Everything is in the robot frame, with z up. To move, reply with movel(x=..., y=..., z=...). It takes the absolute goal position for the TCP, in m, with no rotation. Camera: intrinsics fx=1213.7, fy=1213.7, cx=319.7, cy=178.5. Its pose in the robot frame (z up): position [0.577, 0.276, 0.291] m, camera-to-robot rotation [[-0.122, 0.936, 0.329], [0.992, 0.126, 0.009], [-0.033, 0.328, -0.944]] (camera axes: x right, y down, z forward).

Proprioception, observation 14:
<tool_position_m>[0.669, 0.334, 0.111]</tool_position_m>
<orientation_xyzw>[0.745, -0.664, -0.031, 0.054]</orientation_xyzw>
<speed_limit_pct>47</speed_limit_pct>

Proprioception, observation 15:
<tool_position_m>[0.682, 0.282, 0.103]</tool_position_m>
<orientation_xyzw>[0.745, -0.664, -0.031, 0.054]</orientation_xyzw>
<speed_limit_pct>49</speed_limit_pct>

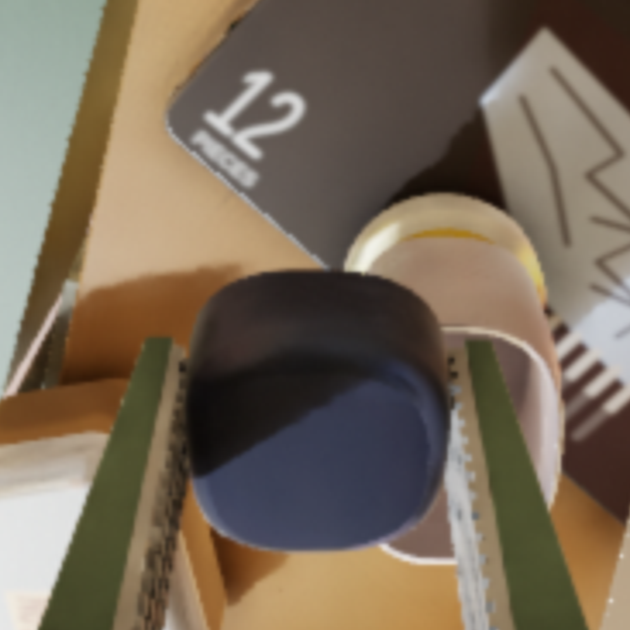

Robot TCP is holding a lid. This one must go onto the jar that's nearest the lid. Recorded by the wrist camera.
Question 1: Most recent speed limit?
49%

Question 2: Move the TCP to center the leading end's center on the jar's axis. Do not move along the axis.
movel(x=0.702, y=0.312, z=0.103)

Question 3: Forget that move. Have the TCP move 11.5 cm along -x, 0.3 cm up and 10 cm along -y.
movel(x=0.567, y=0.182, z=0.106)
